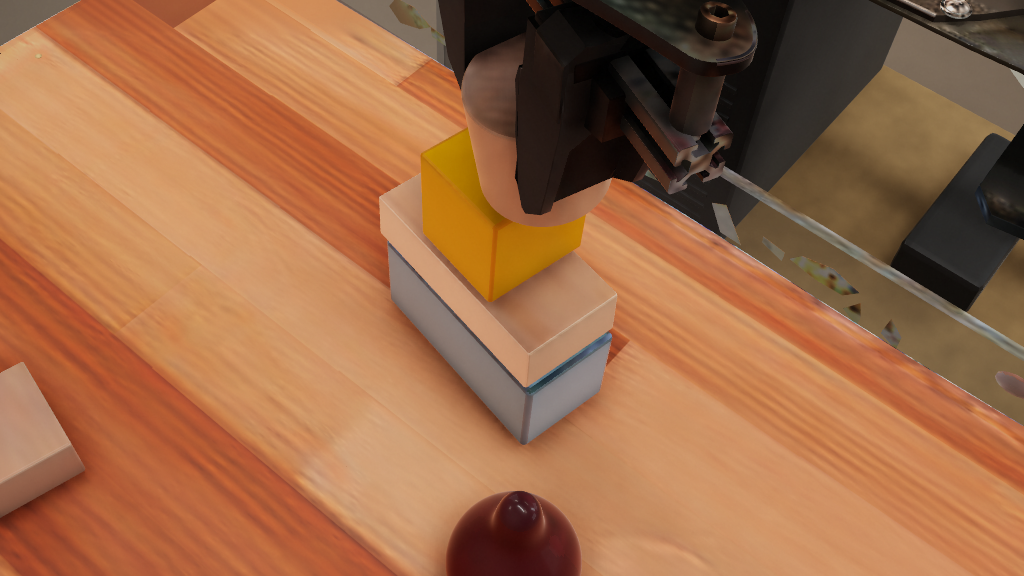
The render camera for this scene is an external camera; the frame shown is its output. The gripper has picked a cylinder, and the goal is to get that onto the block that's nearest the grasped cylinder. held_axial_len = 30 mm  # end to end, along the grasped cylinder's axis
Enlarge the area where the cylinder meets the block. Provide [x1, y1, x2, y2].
[320, 0, 730, 410]
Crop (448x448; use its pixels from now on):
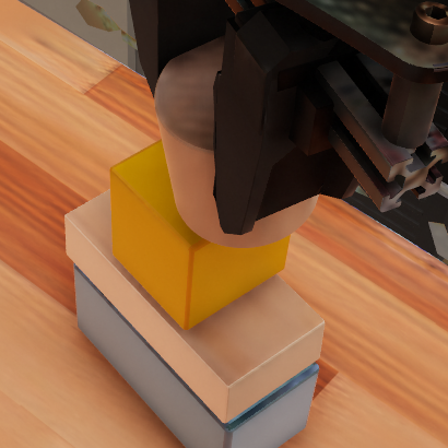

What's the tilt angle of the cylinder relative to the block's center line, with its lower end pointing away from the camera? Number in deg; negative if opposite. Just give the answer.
5

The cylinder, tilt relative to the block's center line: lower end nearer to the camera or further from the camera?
Further

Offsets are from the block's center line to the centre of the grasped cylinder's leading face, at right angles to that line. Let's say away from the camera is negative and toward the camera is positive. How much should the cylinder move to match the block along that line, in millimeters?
-7.6 mm

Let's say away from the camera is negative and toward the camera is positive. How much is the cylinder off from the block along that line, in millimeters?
+7.6 mm

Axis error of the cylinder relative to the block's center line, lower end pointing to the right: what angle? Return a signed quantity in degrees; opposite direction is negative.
8
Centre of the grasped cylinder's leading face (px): [247, 189]
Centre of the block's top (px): [204, 175]
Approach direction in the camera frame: [-0.05, 0.58, 0.82]
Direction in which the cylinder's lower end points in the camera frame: [0.10, 0.51, 0.85]
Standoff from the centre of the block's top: 0.54 cm
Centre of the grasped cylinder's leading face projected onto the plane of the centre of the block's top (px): [245, 206]
